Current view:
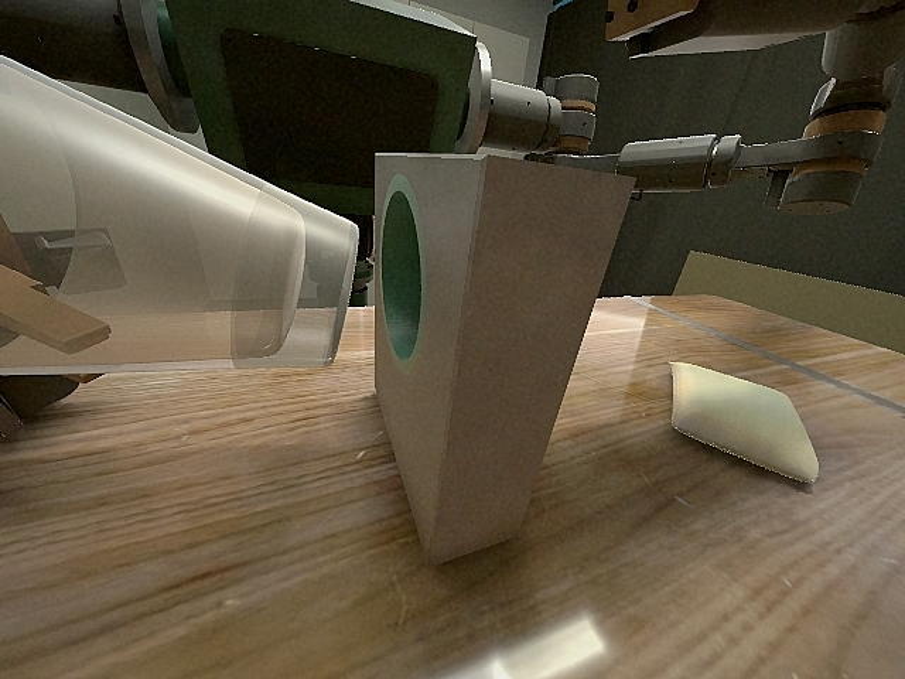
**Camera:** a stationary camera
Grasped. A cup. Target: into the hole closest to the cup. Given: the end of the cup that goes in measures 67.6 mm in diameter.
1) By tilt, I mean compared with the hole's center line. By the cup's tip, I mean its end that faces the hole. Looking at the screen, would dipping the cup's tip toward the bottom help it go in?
No
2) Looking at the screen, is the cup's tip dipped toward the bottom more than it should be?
Yes
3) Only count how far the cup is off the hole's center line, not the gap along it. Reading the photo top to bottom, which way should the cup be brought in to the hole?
Toward the top
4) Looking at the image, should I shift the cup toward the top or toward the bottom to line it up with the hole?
Shift it toward the top of the image.
